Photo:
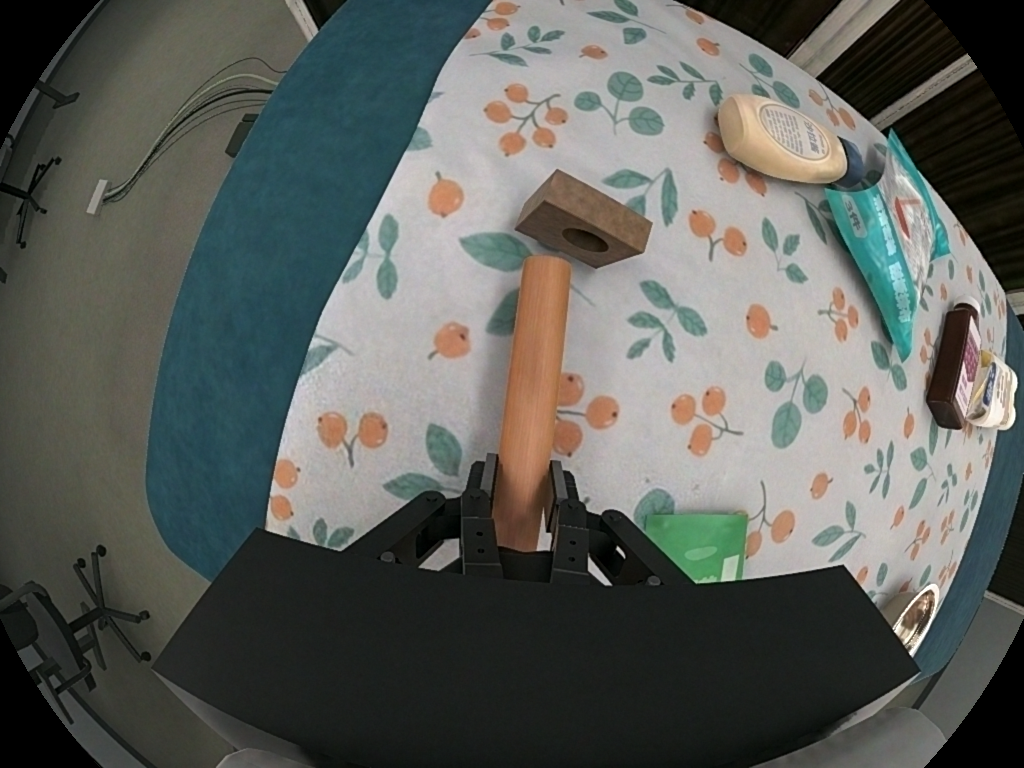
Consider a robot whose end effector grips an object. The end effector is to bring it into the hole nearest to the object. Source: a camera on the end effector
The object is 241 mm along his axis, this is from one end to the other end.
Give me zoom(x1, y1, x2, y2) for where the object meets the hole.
zoom(440, 150, 690, 400)
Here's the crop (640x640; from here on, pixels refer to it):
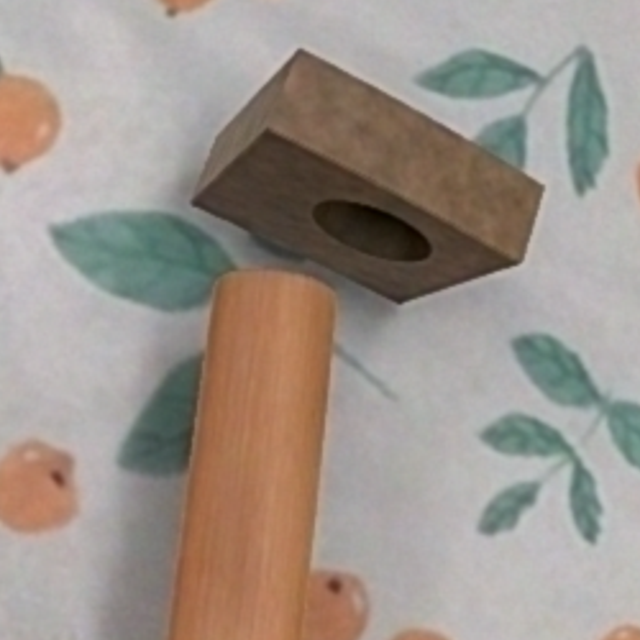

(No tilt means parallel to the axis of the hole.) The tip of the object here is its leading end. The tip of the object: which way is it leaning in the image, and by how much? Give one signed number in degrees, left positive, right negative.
13°

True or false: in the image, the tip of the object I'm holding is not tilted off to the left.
False

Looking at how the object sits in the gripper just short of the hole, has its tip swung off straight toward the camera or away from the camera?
Its tip has swung 2° away from the camera.
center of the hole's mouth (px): (371, 232)
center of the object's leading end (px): (276, 288)
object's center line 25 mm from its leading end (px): (263, 400)
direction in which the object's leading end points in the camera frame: [0.12, -0.99, 0.02]
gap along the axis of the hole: 19.1 mm
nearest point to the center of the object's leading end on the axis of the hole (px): (344, 309)
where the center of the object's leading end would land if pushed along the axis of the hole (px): (304, 212)
